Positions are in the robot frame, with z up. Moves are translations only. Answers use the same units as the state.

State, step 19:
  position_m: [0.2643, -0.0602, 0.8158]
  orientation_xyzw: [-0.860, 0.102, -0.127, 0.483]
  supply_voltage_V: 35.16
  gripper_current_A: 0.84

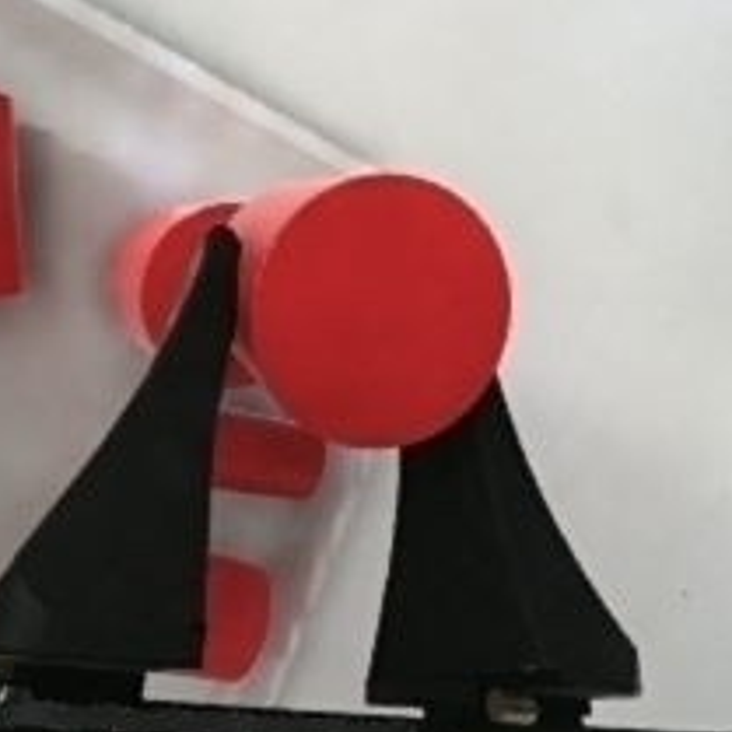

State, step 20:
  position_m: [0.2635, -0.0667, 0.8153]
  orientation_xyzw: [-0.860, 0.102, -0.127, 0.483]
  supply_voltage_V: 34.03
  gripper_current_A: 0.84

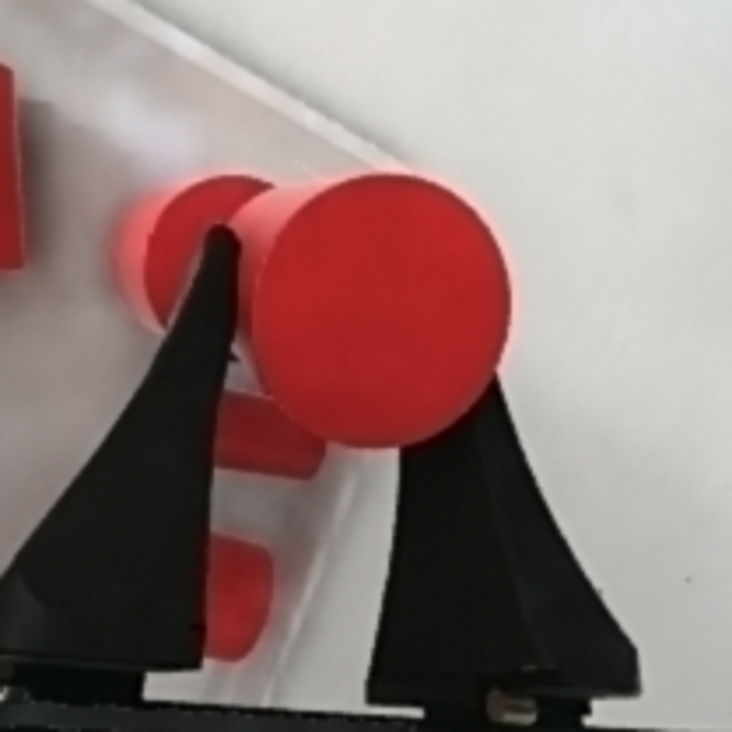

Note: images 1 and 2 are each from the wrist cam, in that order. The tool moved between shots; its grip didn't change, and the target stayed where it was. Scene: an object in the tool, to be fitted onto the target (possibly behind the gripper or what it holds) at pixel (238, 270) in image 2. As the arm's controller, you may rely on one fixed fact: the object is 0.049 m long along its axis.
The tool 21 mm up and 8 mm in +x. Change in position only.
[0.0080, 0.0000, 0.0210]
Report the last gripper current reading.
0.84 A
